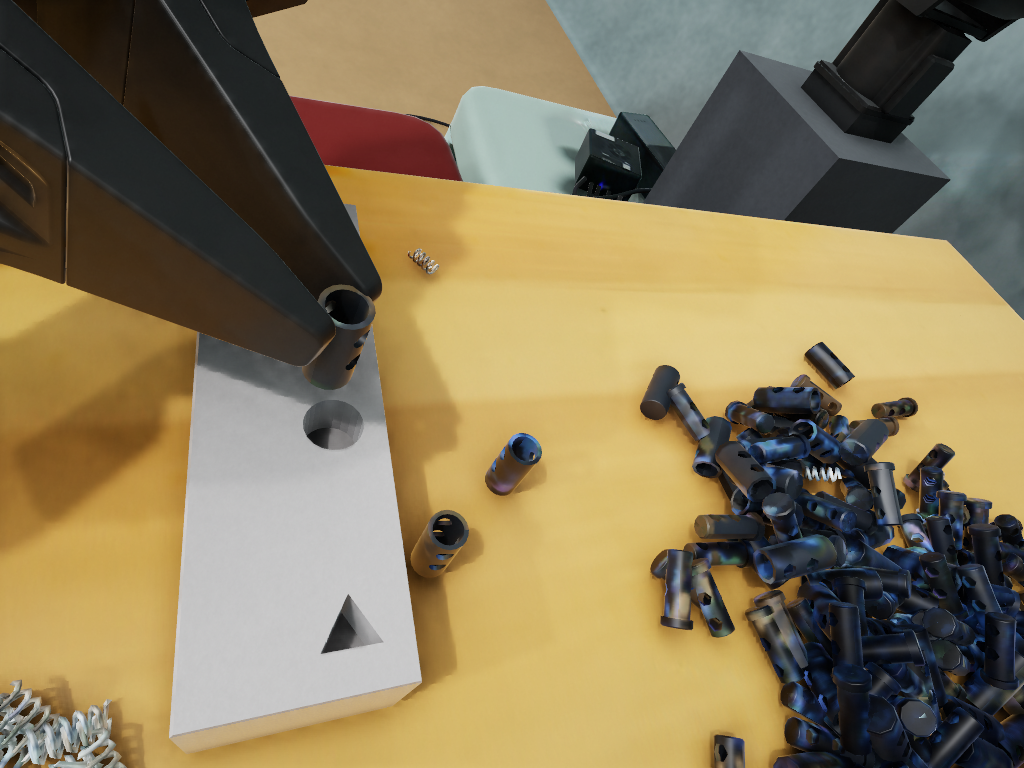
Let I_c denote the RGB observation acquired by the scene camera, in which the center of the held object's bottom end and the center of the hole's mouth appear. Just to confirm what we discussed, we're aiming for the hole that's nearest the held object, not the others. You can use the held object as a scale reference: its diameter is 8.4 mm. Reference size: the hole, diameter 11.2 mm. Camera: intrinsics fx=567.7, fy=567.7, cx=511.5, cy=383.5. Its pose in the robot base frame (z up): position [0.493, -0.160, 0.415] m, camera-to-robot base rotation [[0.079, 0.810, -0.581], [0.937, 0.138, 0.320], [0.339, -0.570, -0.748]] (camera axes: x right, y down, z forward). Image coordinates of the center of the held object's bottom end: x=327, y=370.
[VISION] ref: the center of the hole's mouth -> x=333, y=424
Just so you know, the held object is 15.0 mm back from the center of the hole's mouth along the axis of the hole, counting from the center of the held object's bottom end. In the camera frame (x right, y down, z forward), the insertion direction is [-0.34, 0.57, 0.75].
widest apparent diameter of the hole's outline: 61 px
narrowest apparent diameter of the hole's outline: 50 px
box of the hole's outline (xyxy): [303, 399, 363, 449]
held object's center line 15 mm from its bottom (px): x=343, y=318
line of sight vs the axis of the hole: 32°
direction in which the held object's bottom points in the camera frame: [-0.41, 0.51, 0.75]
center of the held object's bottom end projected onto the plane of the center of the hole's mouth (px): x=319, y=415
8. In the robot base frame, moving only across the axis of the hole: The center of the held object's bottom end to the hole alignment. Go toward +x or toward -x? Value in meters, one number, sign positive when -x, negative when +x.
-0.0016
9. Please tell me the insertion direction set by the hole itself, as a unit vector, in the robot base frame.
[0.00, 0.00, -1.00]
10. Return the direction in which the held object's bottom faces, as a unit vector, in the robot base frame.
[-0.06, -0.08, -1.00]
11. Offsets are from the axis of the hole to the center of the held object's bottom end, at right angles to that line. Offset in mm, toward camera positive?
-1.5 mm
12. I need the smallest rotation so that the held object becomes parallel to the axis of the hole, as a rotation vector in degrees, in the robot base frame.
[4, -3, 0]
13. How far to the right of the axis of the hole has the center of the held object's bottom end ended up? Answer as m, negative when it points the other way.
-0.0029
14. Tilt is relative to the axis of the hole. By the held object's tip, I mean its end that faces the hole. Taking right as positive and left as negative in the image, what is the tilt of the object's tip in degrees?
-5°
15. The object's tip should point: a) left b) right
b
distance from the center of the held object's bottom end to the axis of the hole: 0.0032 m
